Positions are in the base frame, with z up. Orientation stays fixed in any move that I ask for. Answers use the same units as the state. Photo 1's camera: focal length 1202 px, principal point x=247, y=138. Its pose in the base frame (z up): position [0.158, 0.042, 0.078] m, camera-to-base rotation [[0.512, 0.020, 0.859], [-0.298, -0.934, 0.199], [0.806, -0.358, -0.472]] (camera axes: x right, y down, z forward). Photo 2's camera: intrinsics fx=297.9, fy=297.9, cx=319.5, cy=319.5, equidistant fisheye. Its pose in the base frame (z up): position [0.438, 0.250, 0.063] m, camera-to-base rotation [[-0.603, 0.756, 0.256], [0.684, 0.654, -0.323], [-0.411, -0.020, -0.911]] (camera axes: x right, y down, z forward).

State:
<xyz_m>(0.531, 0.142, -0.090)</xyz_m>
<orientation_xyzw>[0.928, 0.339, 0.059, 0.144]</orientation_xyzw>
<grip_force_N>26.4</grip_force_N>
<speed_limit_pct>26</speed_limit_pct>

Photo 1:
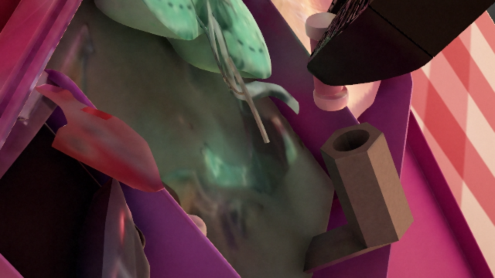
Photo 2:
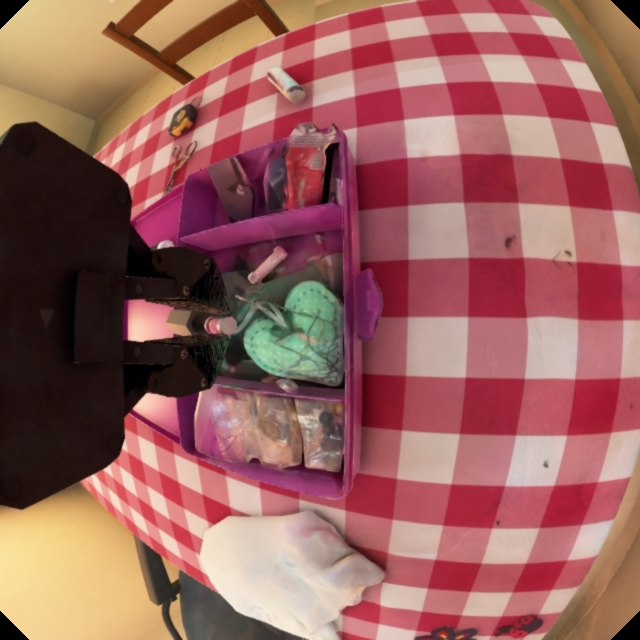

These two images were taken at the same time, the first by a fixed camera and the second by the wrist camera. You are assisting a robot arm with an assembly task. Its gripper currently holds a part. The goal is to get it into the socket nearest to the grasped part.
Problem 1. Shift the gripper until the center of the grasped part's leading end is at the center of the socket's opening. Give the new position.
(0.542, 0.129, -0.092)
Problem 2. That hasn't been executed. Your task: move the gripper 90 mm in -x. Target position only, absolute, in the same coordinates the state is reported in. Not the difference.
(0.441, 0.142, -0.090)
